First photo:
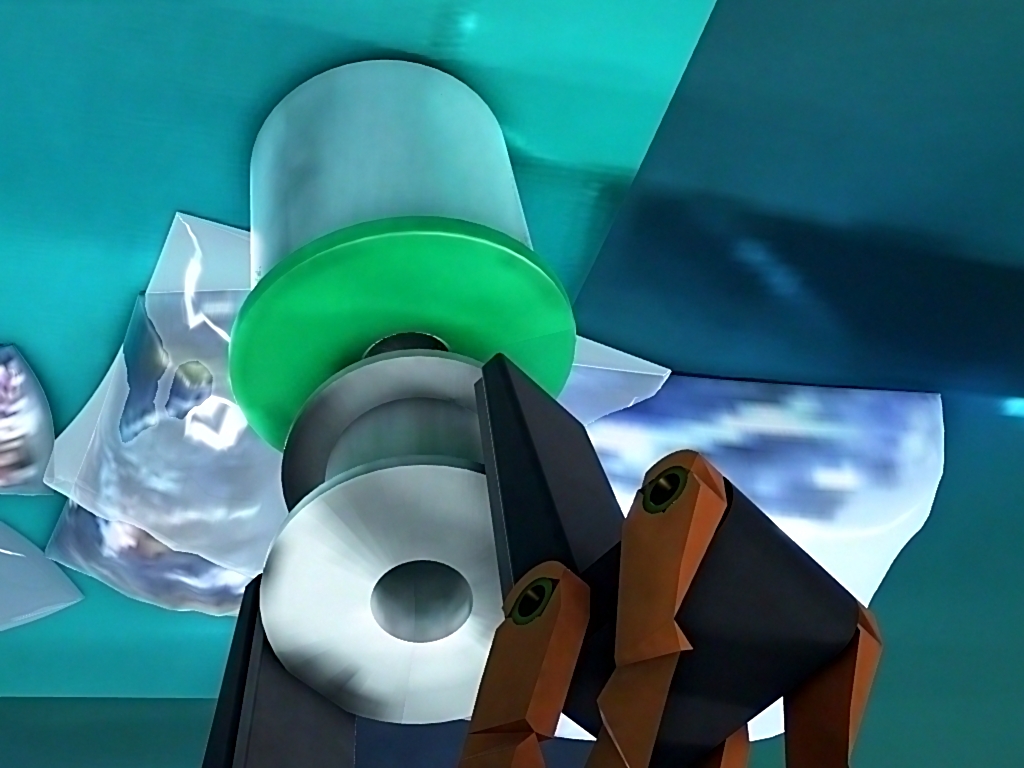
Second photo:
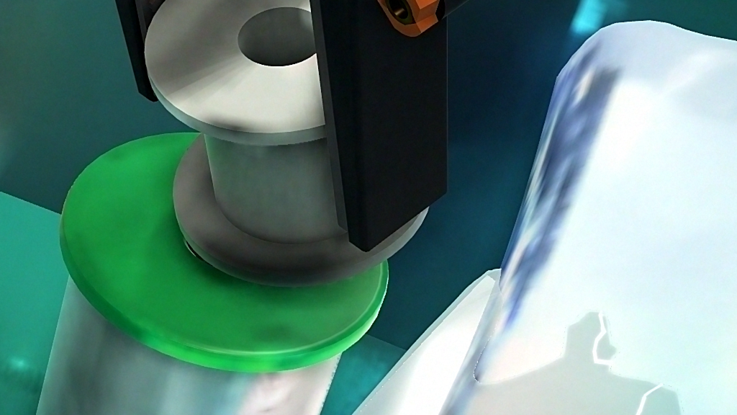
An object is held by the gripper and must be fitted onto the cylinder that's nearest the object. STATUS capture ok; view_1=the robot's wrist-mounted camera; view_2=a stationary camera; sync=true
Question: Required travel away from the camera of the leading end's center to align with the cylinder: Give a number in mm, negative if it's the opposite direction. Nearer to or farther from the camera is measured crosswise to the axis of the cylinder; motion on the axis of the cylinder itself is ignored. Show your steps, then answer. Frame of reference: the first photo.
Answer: The first photo: leading end at (418, 470), cylinder at (407, 368)
The second photo: leading end at (303, 190), cylinder at (228, 238)
Let g be the gap along the axis, d the offset away from the first photo's camera, and s the offset to the right in the first photo
s ≈ -1.0 mm
In the first photo it looks 18.9 mm out along the axis: 0.71 g + 0.71 d = 18.9
In the second photo it looks 11.4 mm across the axis (right is positive): 0.97 d - 0.23 s = 11.4
Solving: g = 15.1 mm, d = 11.5 mm
So: -11.5
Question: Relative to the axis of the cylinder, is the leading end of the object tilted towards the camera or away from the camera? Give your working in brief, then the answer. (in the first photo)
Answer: If it were straight, the object would be seen about 50° from end-on
It's seen about 31° from end-on
Its rear end leans 50 - 31 = 19° towards the camera, so its leading end points away from the camera
So: away
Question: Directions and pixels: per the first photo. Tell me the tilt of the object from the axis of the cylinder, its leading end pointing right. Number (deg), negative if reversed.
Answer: +4
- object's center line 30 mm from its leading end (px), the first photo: (421, 565)
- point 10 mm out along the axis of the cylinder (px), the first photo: (413, 407)
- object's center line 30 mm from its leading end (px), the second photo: (287, 75)
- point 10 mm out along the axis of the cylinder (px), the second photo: (239, 200)
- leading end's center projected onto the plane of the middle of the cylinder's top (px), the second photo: (285, 248)
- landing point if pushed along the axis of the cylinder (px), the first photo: (408, 410)
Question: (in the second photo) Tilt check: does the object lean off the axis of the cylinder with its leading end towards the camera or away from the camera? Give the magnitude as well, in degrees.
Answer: away, 9°
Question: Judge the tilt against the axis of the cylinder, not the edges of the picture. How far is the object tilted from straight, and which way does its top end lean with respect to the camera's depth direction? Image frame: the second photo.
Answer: 9 degrees, top end toward the camera
